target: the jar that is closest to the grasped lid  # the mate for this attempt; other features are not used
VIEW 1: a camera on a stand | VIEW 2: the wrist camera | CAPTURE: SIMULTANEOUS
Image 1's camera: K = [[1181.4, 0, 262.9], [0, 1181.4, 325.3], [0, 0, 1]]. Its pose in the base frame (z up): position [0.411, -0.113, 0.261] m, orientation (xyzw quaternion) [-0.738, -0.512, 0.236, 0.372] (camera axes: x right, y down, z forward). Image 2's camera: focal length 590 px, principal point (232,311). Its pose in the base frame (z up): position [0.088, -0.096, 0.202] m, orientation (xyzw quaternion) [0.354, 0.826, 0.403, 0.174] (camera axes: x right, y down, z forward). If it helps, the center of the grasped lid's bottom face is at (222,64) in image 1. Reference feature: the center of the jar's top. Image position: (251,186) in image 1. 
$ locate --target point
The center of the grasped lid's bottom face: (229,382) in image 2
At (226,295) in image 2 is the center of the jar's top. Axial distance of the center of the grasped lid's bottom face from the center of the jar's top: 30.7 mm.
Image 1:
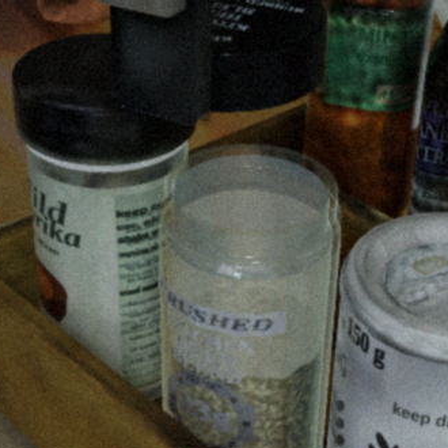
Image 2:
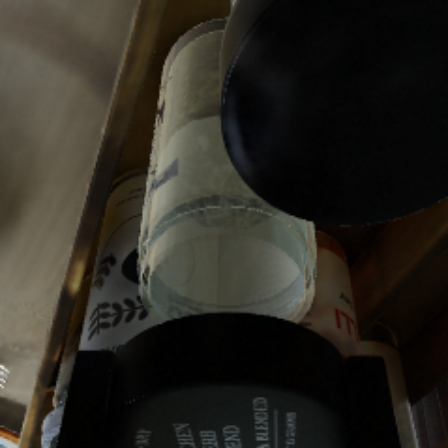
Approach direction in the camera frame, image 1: [-0.03, 0.79, 0.61]
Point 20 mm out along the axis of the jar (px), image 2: (226,362)
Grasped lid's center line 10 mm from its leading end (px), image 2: (228,426)
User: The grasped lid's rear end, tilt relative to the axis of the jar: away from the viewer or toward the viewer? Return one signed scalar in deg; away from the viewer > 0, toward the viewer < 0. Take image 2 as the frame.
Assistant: 0.3
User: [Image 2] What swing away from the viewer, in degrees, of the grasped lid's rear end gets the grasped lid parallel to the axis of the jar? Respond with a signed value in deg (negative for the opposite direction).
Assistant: -0.3
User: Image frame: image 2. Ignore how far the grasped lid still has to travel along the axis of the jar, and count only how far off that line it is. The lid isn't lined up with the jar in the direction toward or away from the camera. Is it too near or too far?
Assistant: Too near
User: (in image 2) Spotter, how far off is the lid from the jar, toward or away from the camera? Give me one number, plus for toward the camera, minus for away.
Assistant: +8.8 mm
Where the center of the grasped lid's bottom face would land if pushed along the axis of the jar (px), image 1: (221,176)
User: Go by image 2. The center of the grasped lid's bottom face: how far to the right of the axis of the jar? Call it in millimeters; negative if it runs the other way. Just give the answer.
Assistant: 0.7
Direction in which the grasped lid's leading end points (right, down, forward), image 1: [-0.04, 0.79, 0.61]
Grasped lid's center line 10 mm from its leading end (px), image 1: (223,25)
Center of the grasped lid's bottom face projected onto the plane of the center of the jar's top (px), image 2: (230,272)
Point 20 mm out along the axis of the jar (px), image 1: (253,114)
